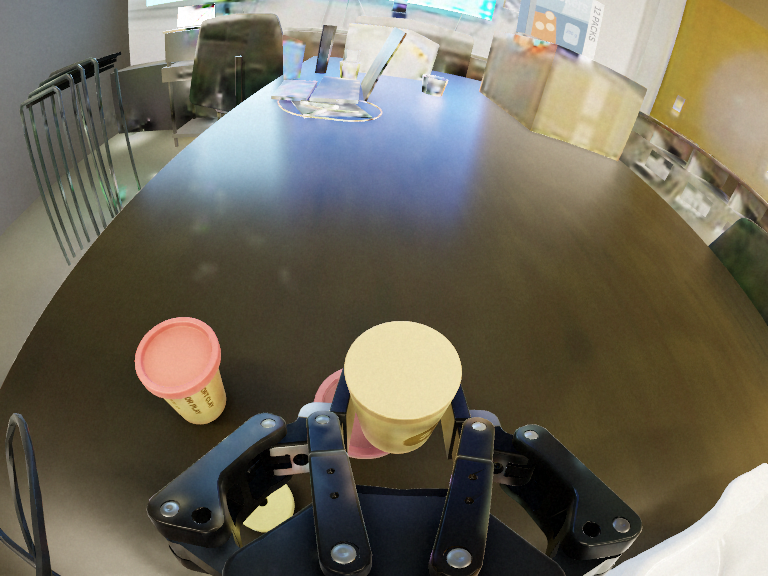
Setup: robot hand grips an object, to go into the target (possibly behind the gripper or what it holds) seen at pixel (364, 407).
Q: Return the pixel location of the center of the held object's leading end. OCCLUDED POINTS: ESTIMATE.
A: [397, 420]

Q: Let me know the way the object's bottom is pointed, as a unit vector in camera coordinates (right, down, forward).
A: [-0.02, 0.72, 0.70]

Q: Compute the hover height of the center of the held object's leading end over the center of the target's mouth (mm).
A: 4.3

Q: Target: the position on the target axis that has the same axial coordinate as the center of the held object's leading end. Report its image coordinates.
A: [365, 403]

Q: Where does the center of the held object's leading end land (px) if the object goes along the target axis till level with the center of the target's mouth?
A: [395, 423]

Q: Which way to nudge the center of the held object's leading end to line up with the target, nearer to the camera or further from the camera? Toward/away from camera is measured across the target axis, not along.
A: Further

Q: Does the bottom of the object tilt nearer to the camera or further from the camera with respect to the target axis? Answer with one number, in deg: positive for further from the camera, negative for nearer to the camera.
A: 2

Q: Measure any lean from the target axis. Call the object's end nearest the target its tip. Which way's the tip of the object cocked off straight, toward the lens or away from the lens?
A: Away

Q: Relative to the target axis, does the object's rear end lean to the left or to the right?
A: Left

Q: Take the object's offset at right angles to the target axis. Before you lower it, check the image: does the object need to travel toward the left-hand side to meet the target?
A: Yes

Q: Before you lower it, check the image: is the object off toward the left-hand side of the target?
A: No

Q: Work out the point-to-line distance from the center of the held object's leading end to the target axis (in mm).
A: 18.3
